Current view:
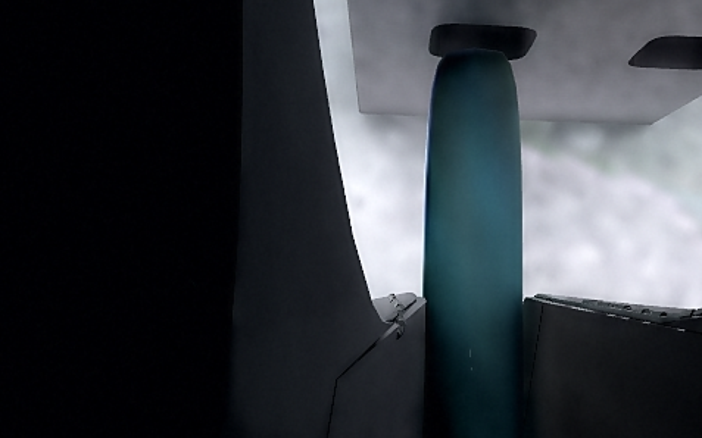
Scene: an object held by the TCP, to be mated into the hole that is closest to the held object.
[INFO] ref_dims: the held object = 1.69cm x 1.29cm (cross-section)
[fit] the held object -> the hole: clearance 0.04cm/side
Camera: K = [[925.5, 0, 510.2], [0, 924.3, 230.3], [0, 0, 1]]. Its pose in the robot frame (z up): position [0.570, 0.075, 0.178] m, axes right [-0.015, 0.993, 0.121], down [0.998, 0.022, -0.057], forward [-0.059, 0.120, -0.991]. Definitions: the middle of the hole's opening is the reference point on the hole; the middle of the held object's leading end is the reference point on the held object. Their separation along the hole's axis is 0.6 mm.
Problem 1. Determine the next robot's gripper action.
Swing the object's tail end 10 degrees away from the viewer, pivoting on its leading end. Twist it 7 degrees clockwise, as seen from its tail end. Shift the object 1 mm to the right and 6 mm toward the viewer. Then push it straight in.
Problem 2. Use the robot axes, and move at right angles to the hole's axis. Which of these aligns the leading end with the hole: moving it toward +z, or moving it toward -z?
+z
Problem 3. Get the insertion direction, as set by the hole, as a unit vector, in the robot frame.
[-1.00, 0.00, 0.00]
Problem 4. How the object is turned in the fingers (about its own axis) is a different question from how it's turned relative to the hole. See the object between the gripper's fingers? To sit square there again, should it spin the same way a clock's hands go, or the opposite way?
It should spin the same way as a clock's hands, by 4°.
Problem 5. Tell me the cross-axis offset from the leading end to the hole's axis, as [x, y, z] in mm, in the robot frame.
[0.0, 0.2, 5.9]
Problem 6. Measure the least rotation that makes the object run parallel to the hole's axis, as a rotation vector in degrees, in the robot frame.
[0, 10, 0]
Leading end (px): (475, 58)
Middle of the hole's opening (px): (480, 43)
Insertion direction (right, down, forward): [0.01, -1.00, 0.06]
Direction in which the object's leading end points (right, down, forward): [0.00, -0.97, 0.23]
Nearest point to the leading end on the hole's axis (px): (480, 48)
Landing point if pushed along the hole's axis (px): (475, 54)
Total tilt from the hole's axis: 10 degrees
